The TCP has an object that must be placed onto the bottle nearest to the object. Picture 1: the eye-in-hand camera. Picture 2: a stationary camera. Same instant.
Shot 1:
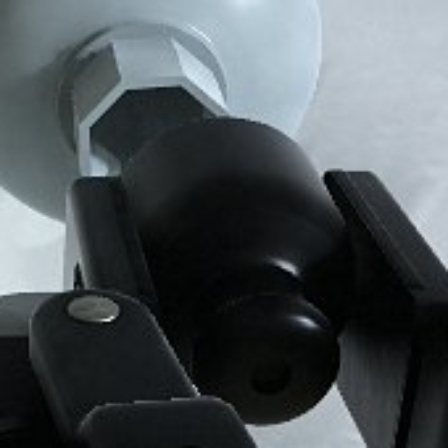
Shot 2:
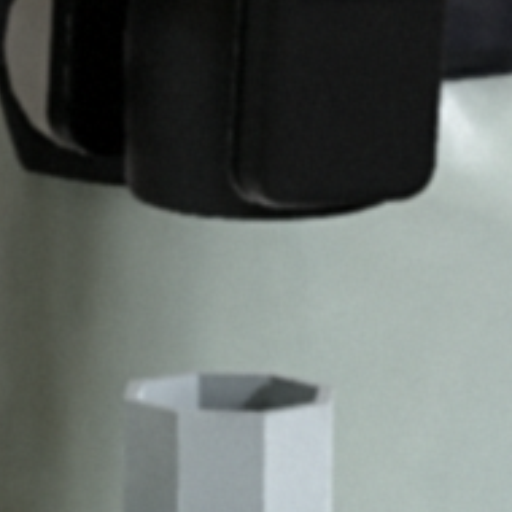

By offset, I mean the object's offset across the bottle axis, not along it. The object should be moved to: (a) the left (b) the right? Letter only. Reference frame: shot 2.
a
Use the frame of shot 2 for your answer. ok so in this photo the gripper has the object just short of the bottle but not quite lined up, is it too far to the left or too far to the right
too far to the right
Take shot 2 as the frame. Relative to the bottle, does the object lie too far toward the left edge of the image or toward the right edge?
It lies too far toward the right edge.
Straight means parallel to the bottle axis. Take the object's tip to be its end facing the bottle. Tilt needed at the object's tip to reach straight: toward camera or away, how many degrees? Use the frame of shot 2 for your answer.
Toward, 1.7°
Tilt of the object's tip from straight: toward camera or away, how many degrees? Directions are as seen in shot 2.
Away, 1.7°
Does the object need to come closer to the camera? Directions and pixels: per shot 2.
No.
